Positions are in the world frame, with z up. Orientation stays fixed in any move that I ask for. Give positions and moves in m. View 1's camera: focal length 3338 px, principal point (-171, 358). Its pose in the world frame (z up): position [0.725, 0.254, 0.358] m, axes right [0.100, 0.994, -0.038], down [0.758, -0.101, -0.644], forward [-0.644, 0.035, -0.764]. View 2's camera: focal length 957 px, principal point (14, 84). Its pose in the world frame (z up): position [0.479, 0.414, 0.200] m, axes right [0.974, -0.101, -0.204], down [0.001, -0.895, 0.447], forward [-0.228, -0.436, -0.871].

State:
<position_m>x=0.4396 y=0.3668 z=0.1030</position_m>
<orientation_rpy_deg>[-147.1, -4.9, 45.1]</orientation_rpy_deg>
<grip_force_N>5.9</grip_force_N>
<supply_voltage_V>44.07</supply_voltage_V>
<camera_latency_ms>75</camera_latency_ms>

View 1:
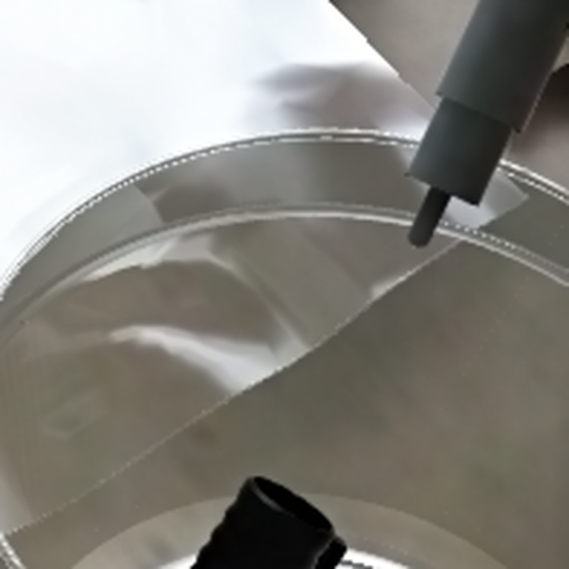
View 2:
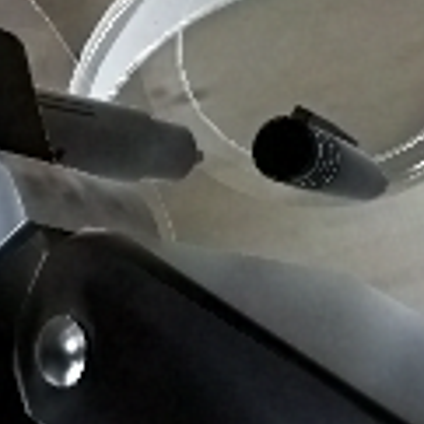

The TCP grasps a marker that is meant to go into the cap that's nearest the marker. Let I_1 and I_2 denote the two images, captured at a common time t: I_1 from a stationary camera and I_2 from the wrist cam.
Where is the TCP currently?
x=0.4396 y=0.3668 z=0.1030
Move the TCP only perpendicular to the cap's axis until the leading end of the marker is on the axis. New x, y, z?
x=0.4390 y=0.3718 z=0.0986
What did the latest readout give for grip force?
5.9 N
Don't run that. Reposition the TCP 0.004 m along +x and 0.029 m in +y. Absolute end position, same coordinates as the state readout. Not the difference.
x=0.4436 y=0.3958 z=0.1030
